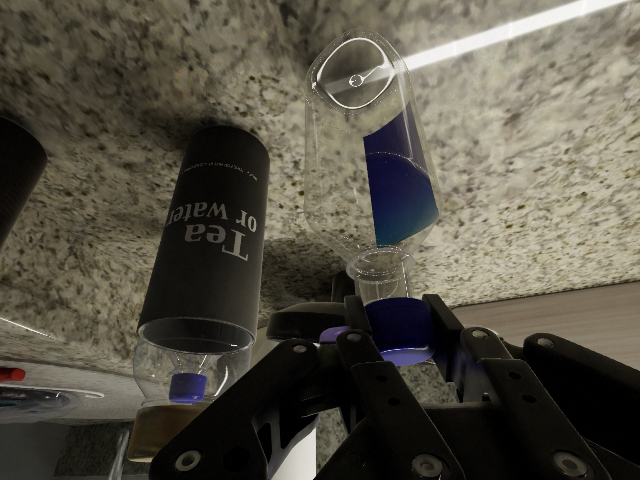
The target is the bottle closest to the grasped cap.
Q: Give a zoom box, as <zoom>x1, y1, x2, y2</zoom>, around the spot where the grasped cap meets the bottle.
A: <zoom>310, 260, 460, 410</zoom>
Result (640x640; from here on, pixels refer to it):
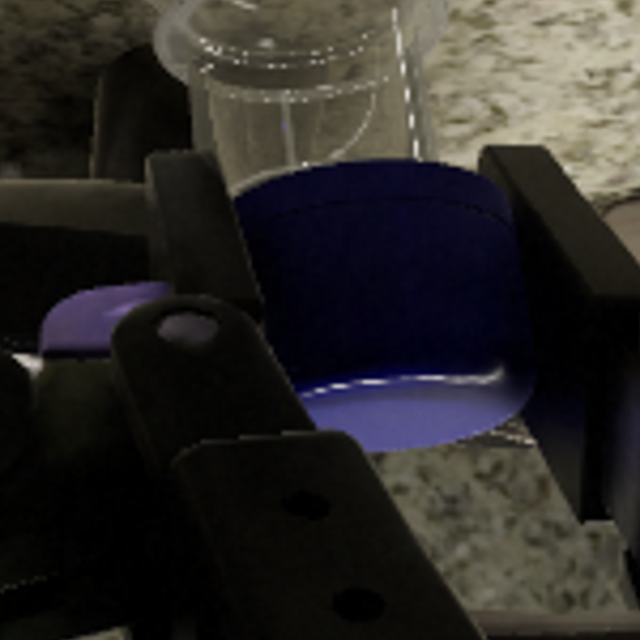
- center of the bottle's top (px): (321, 209)
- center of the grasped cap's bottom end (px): (358, 220)
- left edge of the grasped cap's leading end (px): (212, 235)
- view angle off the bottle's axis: 67.6°
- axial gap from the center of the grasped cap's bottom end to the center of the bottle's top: 2 mm
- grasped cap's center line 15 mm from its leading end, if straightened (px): (379, 367)
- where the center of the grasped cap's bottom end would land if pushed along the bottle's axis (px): (355, 200)
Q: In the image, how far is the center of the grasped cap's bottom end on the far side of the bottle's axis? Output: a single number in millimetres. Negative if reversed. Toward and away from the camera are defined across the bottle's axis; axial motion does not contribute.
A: -2
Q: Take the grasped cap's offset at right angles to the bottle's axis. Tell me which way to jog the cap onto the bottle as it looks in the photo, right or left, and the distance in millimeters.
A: Left, 4 millimeters
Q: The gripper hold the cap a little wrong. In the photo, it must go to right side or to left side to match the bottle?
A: Left side
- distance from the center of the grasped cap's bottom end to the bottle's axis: 4 mm
